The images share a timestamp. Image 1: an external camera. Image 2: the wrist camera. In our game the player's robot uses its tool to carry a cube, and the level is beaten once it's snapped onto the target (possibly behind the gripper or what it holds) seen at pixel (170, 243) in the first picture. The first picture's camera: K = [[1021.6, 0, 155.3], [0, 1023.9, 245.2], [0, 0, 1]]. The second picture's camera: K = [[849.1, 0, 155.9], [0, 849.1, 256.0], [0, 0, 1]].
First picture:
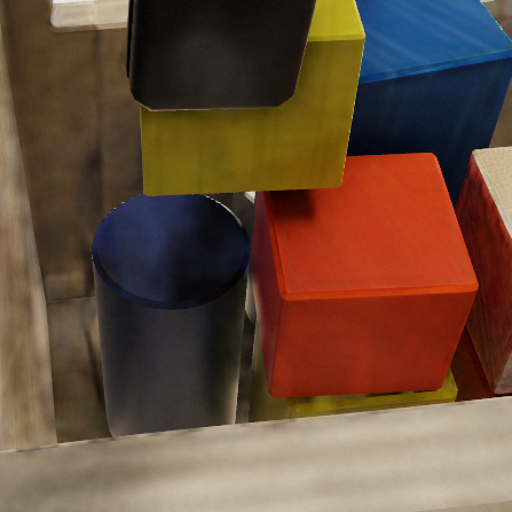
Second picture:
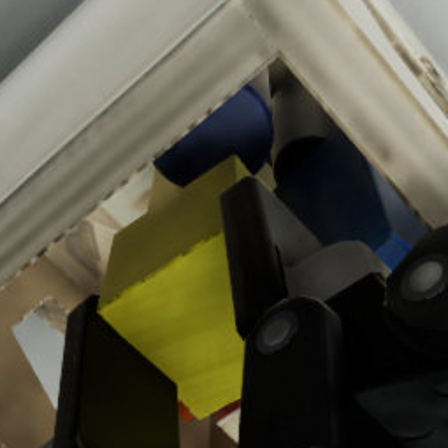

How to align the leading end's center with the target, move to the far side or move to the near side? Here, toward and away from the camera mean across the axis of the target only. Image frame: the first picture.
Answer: far side
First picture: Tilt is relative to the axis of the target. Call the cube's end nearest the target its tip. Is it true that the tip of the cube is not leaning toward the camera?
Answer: No
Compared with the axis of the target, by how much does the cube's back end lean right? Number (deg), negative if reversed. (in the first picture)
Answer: -1
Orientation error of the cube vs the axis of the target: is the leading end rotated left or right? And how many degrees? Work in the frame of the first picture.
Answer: right, 1 degree
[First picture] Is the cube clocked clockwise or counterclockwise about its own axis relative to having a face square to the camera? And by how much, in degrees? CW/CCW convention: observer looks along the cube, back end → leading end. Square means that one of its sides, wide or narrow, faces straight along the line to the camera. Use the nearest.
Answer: counterclockwise, 7 degrees
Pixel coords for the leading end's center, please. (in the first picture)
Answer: (233, 128)
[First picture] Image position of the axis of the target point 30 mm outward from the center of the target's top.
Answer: (170, 119)
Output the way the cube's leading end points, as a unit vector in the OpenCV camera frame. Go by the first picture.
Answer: [0.03, 0.68, 0.74]
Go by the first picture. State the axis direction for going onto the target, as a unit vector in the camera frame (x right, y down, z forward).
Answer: [0.01, 0.66, 0.75]
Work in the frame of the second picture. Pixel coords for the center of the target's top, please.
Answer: (208, 137)
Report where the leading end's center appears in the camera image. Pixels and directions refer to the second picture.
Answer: (216, 248)
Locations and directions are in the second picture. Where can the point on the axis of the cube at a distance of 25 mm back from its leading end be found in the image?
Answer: (216, 319)
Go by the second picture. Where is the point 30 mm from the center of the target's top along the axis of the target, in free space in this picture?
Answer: (204, 199)
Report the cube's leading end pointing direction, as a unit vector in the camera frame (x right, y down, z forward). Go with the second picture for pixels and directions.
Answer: [0.06, -0.49, 0.87]
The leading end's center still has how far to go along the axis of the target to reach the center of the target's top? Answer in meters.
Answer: 0.0313 m
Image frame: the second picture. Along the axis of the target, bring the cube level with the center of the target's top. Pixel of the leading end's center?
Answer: (219, 178)
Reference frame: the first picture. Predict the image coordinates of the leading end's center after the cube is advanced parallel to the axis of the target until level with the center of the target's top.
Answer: (225, 258)
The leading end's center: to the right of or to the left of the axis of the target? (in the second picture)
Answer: right
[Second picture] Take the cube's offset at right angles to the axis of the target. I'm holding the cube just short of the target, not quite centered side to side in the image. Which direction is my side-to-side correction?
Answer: Leftward.
